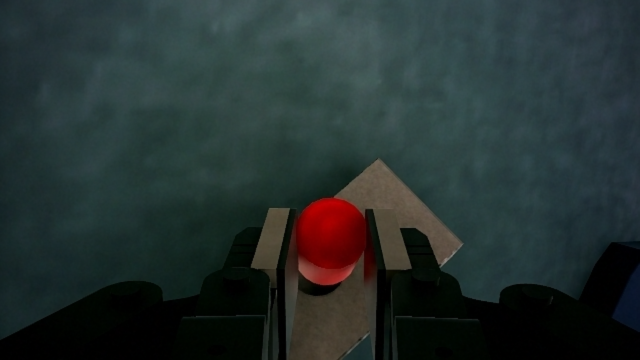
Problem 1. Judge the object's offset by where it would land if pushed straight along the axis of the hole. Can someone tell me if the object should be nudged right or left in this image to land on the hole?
It should be nudged left.
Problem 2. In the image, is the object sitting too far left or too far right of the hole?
Right
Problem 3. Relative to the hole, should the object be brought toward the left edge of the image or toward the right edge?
It should be brought toward the left edge.
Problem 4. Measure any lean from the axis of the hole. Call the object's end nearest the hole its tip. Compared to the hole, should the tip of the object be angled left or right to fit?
Right.
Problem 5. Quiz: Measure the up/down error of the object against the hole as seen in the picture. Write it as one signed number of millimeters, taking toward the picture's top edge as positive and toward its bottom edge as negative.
-1 mm
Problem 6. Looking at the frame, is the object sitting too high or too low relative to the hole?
Too low
